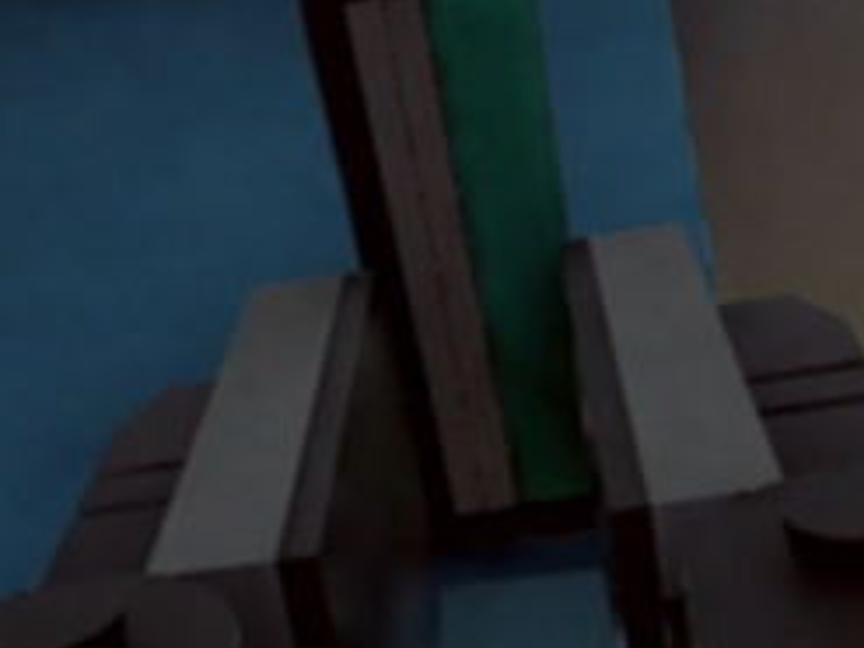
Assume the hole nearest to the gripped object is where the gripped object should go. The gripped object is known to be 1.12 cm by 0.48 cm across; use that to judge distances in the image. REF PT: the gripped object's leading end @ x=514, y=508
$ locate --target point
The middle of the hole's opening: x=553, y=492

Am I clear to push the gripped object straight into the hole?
Not yet. Tilt the gripped object's rear end 7.6° towards the camera, pivoting on its leading end. Shift the gripped object 2.6 mm right and 1.4 mm away from the camera. Then guide it straight in.
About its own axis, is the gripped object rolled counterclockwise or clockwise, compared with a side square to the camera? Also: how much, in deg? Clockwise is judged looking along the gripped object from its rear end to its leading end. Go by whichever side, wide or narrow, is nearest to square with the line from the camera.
clockwise, 4.4°
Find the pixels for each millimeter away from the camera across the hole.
12.7
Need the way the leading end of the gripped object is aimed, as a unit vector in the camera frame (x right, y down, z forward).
[0.14, 0.69, 0.71]
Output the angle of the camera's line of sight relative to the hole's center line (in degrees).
37.8°
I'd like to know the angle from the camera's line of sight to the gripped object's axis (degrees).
45.1°
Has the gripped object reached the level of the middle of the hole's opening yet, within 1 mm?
yes
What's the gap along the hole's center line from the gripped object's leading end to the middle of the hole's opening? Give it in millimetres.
1.0 mm
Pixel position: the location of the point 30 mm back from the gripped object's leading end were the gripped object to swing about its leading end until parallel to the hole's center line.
x=435, y=139
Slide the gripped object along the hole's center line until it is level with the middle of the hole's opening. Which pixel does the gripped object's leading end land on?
x=516, y=517
